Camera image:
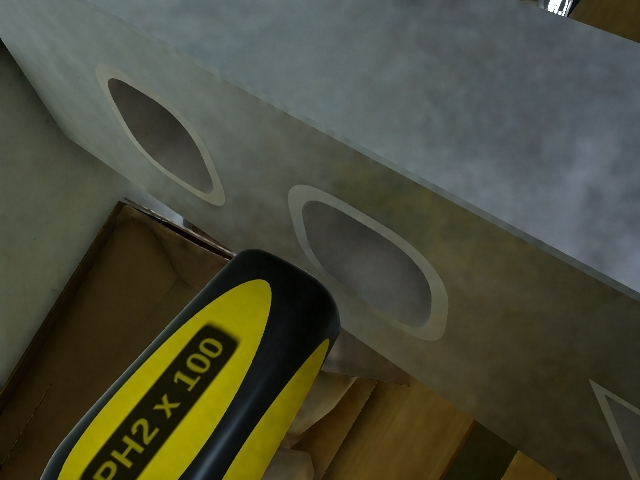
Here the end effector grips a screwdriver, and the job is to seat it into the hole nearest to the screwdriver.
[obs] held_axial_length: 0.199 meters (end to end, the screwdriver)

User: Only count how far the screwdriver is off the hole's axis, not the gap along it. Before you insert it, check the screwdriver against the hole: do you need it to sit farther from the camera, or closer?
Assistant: Closer

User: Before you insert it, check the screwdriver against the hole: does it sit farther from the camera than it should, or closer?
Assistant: Farther

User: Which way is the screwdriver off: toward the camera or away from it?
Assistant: Away from the camera, 11.8 mm.

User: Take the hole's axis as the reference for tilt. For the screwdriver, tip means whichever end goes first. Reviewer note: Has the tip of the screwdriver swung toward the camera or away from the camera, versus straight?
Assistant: The tip has swung 2.3° away from the camera.

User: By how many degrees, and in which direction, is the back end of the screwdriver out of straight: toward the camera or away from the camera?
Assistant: 2.3°, toward the camera

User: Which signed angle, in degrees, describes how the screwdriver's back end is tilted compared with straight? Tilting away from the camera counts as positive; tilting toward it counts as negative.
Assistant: -2.3°

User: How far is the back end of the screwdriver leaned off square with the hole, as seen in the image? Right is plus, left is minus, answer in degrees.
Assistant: 5.9°

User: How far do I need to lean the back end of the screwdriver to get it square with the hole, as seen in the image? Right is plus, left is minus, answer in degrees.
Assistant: -5.9°

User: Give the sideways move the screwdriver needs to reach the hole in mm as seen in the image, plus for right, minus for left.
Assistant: +7.1 mm

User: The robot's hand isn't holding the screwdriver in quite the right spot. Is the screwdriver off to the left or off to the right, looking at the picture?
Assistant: It's off to the left.
